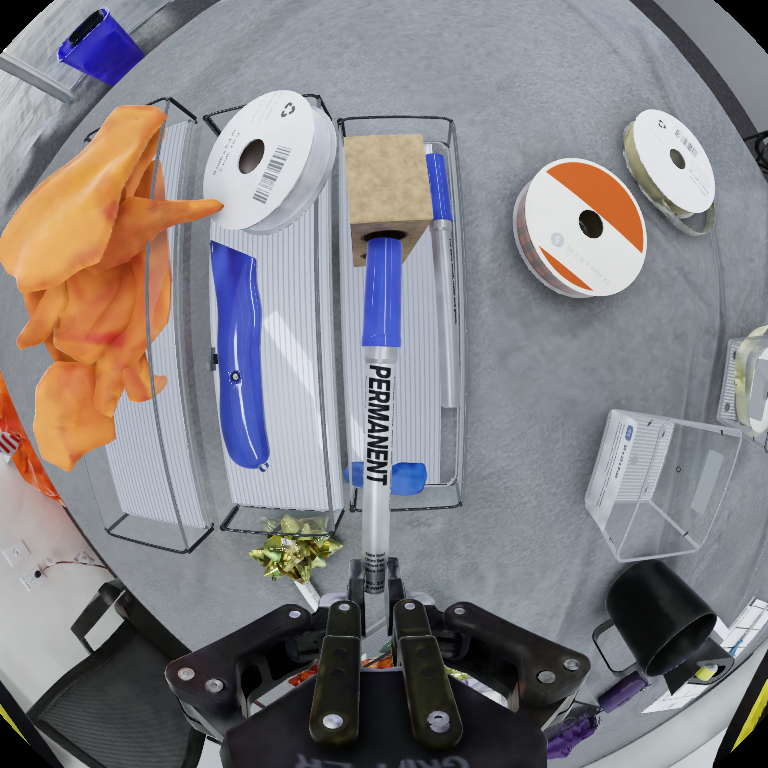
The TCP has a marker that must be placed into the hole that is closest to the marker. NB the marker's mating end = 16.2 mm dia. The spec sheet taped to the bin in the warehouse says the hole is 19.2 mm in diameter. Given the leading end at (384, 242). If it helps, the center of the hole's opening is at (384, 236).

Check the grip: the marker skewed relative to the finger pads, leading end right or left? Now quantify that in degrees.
Right, 0.3°
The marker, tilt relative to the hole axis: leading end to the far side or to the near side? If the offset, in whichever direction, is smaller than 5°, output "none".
Far side
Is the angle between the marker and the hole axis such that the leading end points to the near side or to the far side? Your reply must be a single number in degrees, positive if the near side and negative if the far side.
-6.4
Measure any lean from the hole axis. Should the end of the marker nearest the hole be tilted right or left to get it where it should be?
left
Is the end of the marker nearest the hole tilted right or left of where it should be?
right
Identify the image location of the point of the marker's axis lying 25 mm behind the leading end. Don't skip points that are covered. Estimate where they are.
(382, 296)
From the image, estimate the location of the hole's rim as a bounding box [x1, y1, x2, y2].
[363, 230, 406, 242]
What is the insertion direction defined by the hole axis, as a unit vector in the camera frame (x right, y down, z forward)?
[-0.09, -0.98, -0.16]
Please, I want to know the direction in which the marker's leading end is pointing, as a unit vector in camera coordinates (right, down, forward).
[0.03, -1.00, -0.05]
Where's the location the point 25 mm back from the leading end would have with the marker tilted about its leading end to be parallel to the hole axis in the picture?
(389, 297)
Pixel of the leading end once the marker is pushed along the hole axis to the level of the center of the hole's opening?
(384, 236)
